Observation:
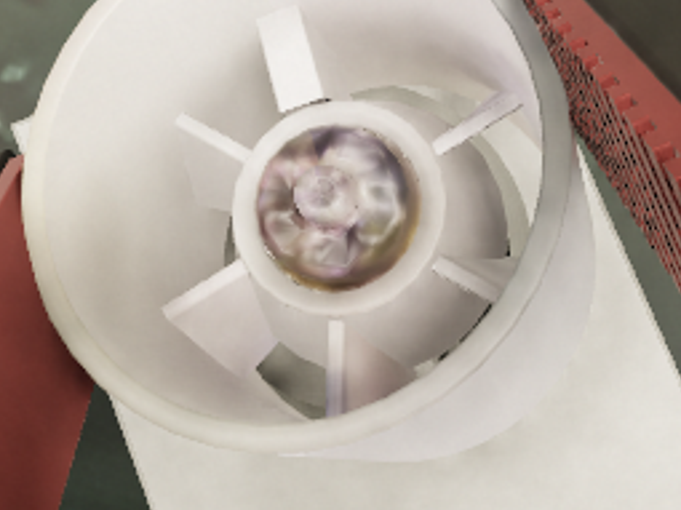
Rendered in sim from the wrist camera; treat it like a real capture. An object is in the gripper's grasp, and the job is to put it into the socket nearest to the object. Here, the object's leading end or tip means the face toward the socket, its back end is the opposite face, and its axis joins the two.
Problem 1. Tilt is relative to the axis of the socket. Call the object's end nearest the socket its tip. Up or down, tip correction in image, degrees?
Up 12°
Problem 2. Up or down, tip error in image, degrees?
Down 12°
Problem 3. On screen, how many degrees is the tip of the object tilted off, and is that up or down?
12°, down
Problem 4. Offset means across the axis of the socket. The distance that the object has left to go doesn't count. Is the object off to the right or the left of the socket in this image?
The right
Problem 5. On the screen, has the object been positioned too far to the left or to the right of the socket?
It has been positioned too far to the right.
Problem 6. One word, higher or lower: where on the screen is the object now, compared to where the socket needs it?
higher
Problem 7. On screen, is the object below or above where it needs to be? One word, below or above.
above
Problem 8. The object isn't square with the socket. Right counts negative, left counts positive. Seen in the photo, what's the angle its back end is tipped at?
14°
